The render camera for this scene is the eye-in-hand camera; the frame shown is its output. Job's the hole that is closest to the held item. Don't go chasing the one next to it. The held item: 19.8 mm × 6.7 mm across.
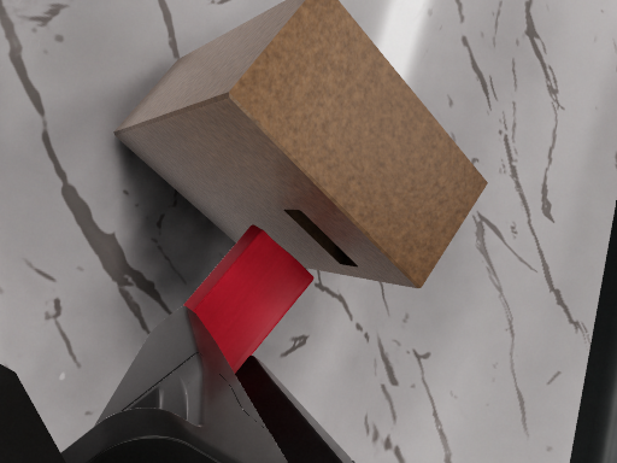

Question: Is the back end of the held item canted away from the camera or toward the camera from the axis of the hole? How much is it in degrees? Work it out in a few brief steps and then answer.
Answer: If it were straight, the held item would be seen about 76° from end-on
It's seen about 85° from end-on
Its back end leans 85 - 76 = 9° away from the camera, so its leading end points toward the camera
Answer: 9° away
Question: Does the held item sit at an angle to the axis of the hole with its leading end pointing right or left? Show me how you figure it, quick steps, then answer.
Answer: Leading end at (284, 250)
20 mm back along its center line: (231, 314)
If it were straight, that would be at (235, 317)
The difference has a component of 5.8 px left
At about 4.23 px/mm, that's 5.8 / 4.23 = 1.4 mm
Its back end leans asin(1.4 / 20) = 4° that way, so its leading end points right
Answer: Right
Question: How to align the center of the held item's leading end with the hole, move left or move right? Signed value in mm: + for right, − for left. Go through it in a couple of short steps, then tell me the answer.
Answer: Leading end at (284, 250), hole at (321, 238)
Gap along the axis ≈ 6.5 mm
Pushed straight in, it lands at (299, 229)
Its miss has a component of 22.5 px left
Scale that way ≈ 4.13 px/mm
Offset = 22.5 / 4.13 = 5.4 mm
Answer: 5.4
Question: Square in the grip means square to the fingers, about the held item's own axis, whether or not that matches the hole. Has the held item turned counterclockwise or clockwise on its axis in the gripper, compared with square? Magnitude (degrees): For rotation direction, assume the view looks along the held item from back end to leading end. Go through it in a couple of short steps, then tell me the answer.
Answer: Across its leading end, its midline runs from (257, 225) to (310, 273)
Square in the fingers, that would run from (258, 226) to (309, 273)
So it's rolled about 2° counterclockwise
Answer: 2° counterclockwise
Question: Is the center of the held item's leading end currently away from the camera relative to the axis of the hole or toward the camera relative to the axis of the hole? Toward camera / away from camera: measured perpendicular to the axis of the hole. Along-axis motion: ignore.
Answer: Away
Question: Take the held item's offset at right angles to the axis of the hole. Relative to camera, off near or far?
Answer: Far
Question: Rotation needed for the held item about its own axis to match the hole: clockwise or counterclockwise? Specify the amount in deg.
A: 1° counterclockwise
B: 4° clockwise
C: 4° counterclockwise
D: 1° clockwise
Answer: C
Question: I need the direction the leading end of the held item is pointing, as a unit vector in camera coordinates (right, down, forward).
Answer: [0.63, -0.76, 0.12]
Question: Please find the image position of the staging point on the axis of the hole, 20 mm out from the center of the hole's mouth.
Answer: (273, 306)
